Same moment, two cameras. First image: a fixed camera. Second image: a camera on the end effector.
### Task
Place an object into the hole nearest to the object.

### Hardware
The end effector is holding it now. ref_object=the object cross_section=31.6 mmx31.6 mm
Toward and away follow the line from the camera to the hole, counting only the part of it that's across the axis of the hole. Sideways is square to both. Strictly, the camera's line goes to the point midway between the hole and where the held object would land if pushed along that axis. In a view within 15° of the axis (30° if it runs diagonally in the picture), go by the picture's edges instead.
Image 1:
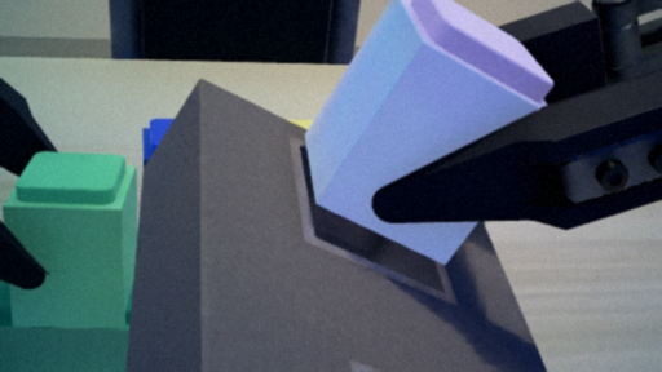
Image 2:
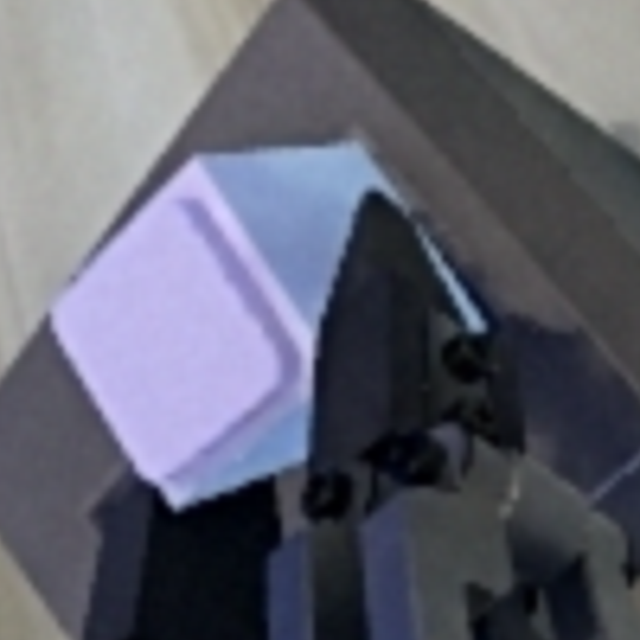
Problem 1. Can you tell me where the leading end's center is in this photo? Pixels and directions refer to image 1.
(371, 197)

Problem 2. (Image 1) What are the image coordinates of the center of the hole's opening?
(369, 216)

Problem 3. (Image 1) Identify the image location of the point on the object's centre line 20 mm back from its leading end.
(422, 124)

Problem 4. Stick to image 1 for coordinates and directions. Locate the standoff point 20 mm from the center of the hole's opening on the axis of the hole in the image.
(424, 149)

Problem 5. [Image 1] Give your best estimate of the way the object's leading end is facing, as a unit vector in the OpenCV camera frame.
[-0.52, 0.77, 0.37]

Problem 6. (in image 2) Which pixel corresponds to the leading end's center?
(347, 299)

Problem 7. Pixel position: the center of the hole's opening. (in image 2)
(362, 310)

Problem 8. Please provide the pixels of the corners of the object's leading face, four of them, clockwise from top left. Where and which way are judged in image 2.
(220, 273), (360, 142), (488, 327), (334, 449)

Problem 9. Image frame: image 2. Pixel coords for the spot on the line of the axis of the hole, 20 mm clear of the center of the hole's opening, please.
(280, 341)

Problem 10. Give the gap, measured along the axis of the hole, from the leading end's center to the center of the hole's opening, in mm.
4

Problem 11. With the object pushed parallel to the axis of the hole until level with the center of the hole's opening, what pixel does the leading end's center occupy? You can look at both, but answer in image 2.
(361, 294)

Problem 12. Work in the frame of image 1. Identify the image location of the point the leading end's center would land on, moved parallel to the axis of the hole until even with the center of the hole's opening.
(362, 209)

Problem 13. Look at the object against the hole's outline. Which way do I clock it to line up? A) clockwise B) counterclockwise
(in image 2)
B

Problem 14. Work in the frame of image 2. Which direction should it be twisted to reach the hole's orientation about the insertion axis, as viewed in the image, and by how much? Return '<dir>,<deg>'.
counterclockwise,5

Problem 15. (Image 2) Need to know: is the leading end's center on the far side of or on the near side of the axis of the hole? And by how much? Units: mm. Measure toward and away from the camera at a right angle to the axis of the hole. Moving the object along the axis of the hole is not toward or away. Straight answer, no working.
1 mm to the near side

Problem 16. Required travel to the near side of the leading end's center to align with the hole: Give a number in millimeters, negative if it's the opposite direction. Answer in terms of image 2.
-1

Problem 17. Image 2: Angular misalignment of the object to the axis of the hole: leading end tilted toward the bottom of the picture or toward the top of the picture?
down

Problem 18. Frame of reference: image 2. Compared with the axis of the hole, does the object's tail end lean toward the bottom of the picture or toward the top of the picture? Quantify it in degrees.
3 deg up

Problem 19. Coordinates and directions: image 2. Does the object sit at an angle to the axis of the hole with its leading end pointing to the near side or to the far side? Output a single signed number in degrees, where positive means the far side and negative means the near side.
4

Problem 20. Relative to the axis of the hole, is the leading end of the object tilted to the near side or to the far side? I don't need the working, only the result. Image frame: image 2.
far side
